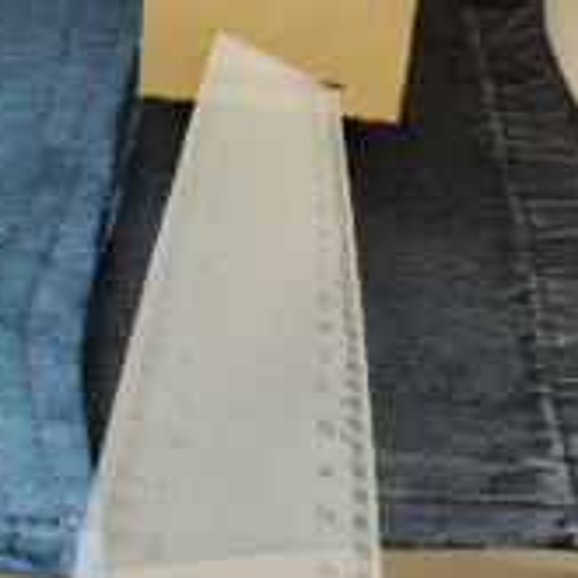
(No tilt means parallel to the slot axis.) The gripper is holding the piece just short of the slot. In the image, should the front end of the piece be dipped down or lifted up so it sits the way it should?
down
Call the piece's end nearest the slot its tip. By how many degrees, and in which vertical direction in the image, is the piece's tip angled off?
5° up
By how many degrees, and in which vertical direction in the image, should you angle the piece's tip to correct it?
5° down
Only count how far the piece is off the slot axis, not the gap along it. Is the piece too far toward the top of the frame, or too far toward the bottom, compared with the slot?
Too far toward the top
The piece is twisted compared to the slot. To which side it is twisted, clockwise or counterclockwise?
Clockwise
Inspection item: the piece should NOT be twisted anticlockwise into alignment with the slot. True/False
False
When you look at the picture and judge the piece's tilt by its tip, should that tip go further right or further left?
The tip should go further left.
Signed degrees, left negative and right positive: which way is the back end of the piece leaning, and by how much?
-2°
